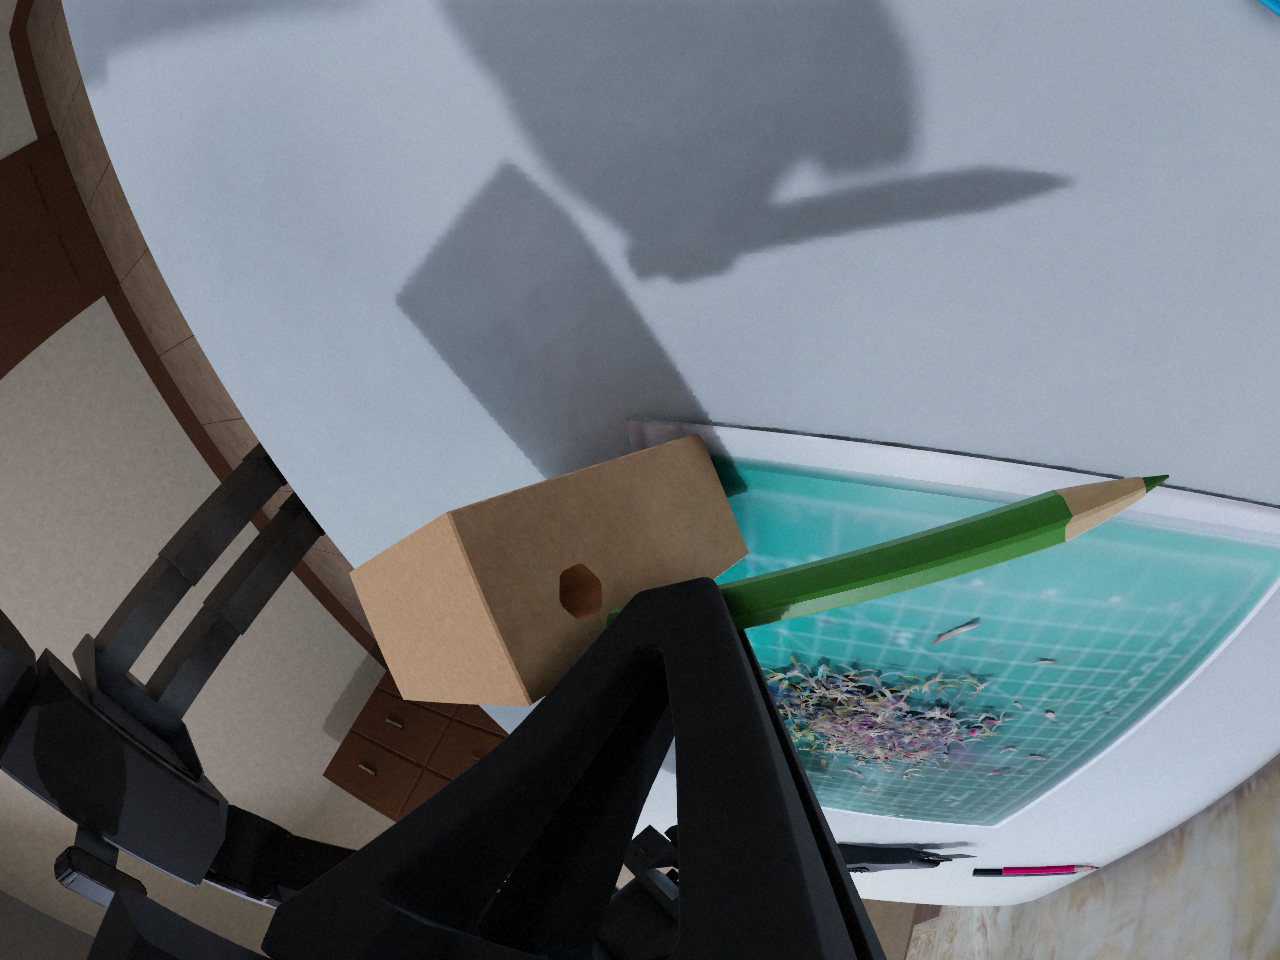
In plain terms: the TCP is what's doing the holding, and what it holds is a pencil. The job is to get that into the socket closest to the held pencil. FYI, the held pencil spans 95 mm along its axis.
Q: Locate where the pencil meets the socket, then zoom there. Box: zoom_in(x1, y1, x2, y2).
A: zoom_in(510, 430, 810, 730)
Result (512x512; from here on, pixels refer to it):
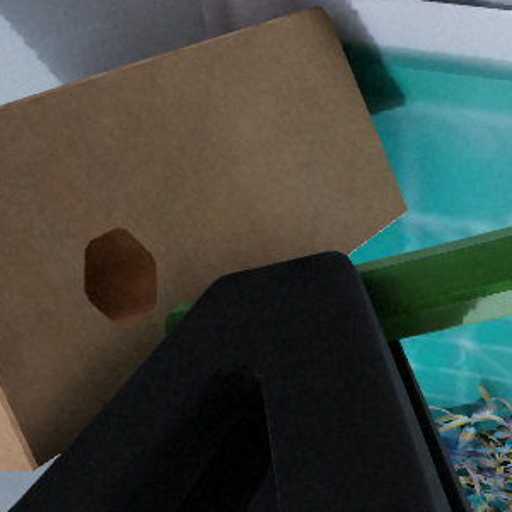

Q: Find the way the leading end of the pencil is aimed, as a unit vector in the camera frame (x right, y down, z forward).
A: [-0.85, 0.28, 0.44]

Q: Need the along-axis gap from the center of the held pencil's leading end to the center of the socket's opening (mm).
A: 5.5 mm

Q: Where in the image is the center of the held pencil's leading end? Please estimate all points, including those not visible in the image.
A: (181, 340)

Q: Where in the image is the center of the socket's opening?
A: (121, 276)

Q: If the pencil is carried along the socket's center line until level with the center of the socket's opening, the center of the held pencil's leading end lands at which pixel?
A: (148, 346)

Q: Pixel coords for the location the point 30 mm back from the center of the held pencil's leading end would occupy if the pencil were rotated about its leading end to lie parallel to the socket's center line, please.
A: (422, 294)

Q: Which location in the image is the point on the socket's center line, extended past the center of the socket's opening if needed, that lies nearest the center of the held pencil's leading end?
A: (154, 268)

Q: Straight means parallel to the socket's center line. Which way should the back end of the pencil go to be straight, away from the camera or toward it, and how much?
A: Toward the camera, 15 degrees.

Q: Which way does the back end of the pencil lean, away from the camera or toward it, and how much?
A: Away from the camera, 15 degrees.

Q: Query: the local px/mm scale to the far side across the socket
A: 7.1

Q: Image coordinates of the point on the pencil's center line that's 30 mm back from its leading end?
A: (457, 283)

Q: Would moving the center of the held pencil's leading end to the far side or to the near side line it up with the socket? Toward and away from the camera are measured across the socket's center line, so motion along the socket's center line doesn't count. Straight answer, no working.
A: near side

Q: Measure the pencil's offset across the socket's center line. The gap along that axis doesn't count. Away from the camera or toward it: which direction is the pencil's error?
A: Away from the camera.

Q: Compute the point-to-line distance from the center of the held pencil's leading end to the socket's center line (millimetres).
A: 8.2 mm
